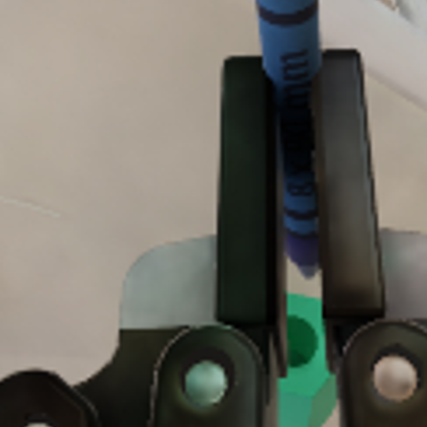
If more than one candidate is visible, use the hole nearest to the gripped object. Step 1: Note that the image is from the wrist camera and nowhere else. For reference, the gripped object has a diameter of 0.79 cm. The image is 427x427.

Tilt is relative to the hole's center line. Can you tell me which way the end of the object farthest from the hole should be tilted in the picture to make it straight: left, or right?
Right

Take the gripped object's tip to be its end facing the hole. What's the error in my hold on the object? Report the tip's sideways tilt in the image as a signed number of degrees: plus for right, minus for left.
5.8°

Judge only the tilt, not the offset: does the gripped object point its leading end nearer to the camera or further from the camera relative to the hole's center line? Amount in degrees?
5.3° nearer
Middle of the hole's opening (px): (292, 341)
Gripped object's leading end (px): (309, 273)
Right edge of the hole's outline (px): (317, 345)
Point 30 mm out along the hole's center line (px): (298, 287)
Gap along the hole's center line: 36.2 mm
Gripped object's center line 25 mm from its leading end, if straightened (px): (317, 211)
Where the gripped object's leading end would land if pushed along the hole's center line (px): (300, 340)
